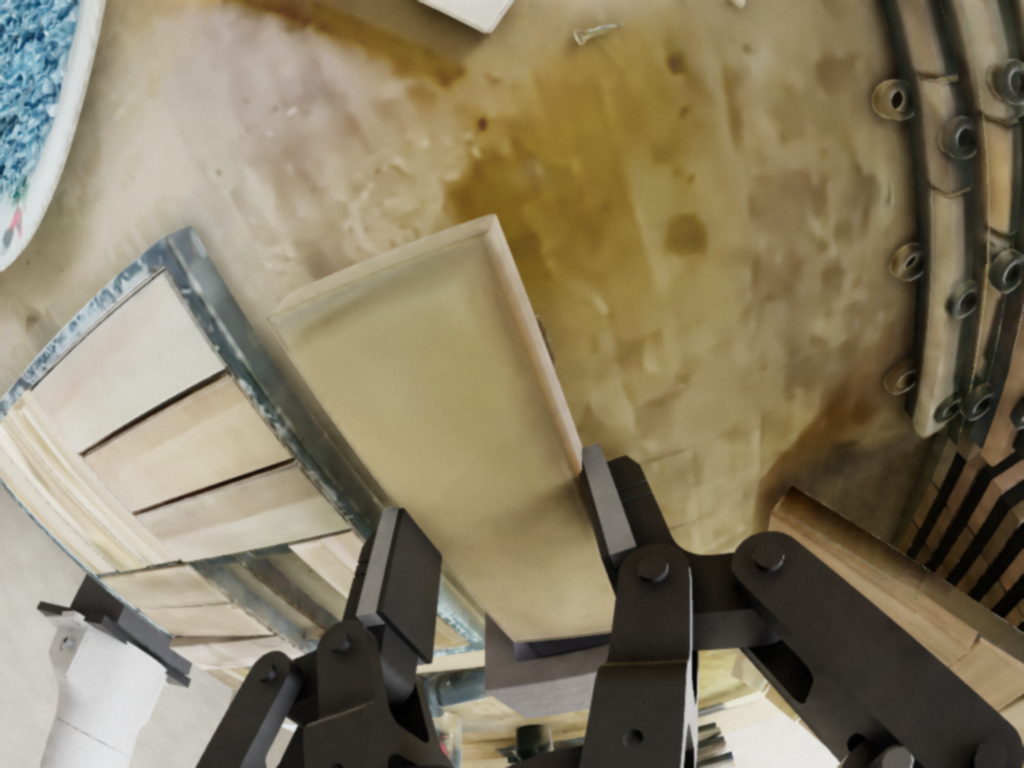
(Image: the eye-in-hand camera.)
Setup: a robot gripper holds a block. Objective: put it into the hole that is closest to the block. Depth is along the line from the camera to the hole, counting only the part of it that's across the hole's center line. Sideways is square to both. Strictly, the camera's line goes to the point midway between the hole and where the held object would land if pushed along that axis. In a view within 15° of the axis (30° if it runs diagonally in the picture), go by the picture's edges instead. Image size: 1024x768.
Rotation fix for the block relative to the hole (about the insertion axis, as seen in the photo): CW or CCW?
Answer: CCW
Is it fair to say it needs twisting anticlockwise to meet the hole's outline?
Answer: Yes
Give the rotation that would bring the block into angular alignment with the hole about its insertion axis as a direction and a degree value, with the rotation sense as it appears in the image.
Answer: anticlockwise 6 deg
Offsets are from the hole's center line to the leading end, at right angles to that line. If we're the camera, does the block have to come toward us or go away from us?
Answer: toward us
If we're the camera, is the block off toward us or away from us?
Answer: away from us
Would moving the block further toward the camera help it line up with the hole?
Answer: Yes
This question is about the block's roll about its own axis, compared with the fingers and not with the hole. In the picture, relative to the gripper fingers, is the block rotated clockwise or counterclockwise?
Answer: It's rotated clockwise.
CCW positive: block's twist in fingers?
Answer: -9°
